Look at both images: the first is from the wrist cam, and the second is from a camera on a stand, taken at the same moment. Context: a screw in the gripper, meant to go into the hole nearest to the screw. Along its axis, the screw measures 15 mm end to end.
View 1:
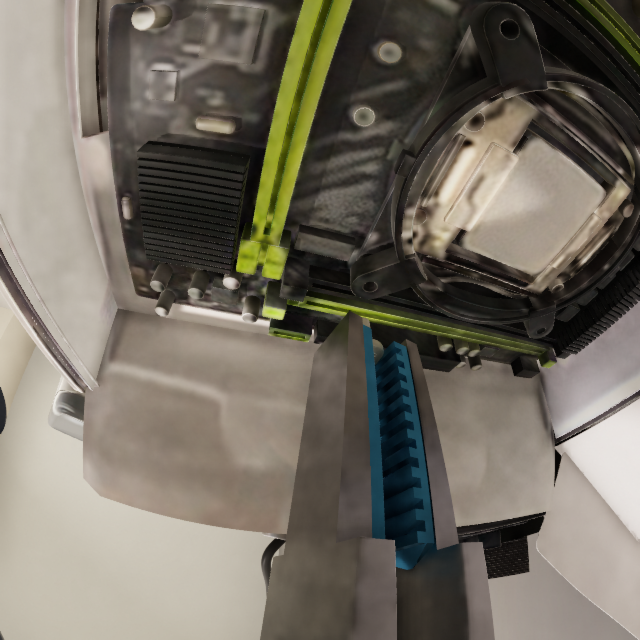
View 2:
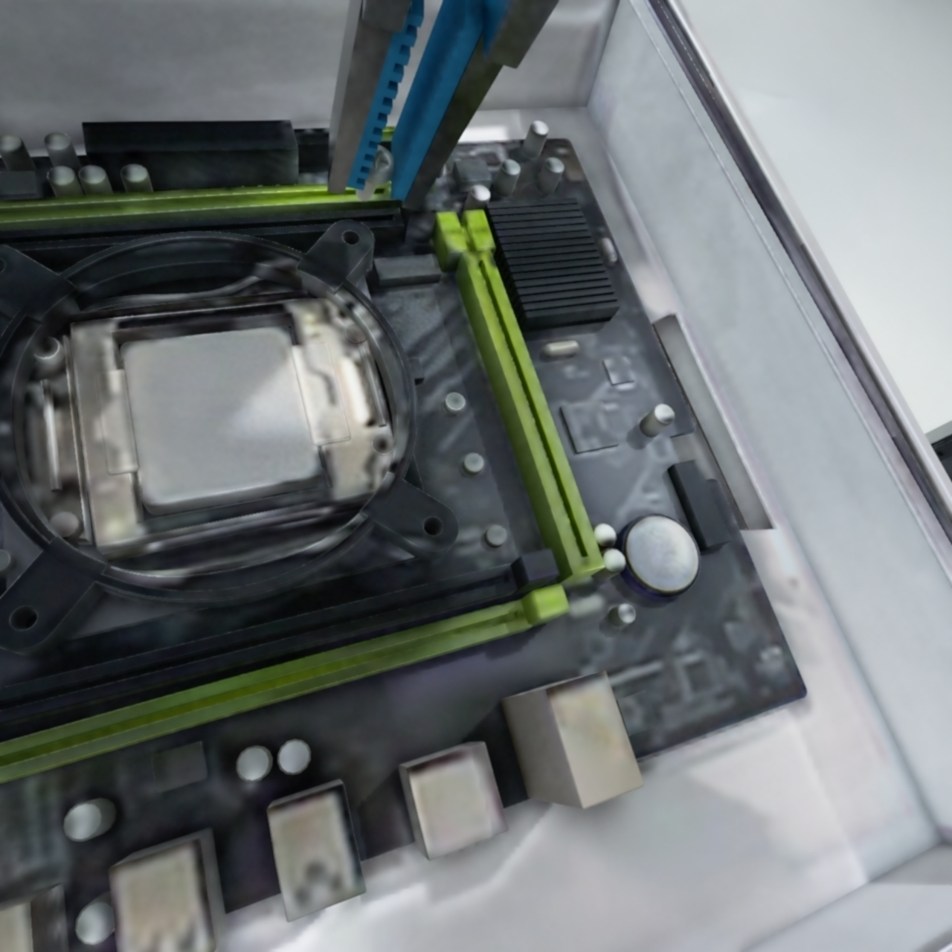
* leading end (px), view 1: (362, 322)
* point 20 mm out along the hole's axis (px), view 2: (356, 177)
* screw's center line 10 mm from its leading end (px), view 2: (372, 172)
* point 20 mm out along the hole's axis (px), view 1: (375, 342)
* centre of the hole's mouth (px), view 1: (370, 287)
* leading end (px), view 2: (363, 194)
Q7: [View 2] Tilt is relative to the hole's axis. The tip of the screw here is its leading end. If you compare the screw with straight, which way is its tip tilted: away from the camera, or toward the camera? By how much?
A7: Away from the camera, 14.7 degrees
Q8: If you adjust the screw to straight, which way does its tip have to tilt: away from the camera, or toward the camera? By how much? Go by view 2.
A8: Toward the camera, 14.7 degrees
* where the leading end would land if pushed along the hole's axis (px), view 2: (359, 231)
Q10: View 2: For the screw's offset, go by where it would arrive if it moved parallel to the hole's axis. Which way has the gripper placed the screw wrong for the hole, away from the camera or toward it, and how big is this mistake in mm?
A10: Away from the camera, 2.5 mm.
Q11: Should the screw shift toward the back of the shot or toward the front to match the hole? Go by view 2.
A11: Toward the front
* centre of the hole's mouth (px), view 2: (351, 237)
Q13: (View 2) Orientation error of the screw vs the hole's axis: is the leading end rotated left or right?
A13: left
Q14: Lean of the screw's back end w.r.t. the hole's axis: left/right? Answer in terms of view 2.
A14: right
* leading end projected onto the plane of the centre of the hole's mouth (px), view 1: (360, 288)
